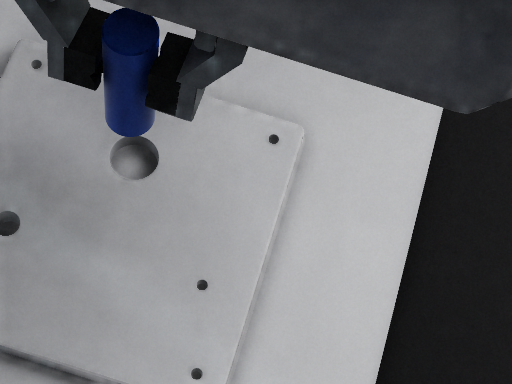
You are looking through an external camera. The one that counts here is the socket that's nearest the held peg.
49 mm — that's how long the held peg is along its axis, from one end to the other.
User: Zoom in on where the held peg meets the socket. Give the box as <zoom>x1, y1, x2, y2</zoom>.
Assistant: <zoom>0, 0, 270, 270</zoom>
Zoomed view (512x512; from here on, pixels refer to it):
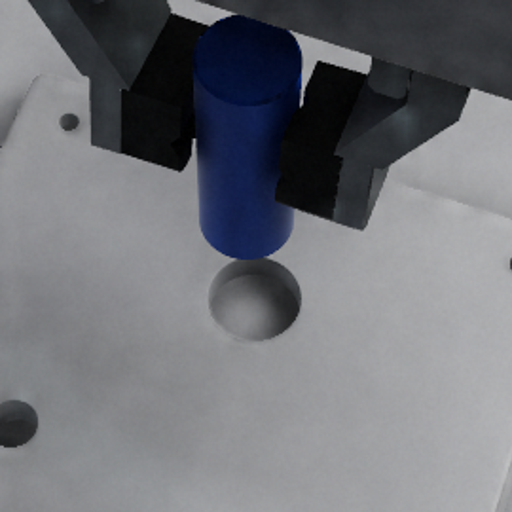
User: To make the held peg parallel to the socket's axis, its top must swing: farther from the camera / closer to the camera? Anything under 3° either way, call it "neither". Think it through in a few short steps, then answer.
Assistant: If it were straight, the held peg would be seen about 28° from end-on
It's seen about 29° from end-on
Its top leans 29 - 28 = 1° farther from the camera, so its lower end points closer to the camera
So: neither
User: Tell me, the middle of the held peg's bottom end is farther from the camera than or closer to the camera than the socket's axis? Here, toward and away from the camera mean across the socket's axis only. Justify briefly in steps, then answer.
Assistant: Lower end at [246, 219], socket at [254, 298]
Gap along the axis ≈ 33.8 mm
Pushed straight in, it lands at [248, 304]
Its miss has a component of 6.5 px closer to the camera
Scale that way ≈ 4.85 px/mm
Offset = 6.5 / 4.85 = 1.3 mm
So: Closer
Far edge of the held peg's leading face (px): [246, 178]
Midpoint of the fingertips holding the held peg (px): [242, 164]
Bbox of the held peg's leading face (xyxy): [199, 178, 294, 261]
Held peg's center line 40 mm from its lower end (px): [247, 91]
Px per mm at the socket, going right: 5.4
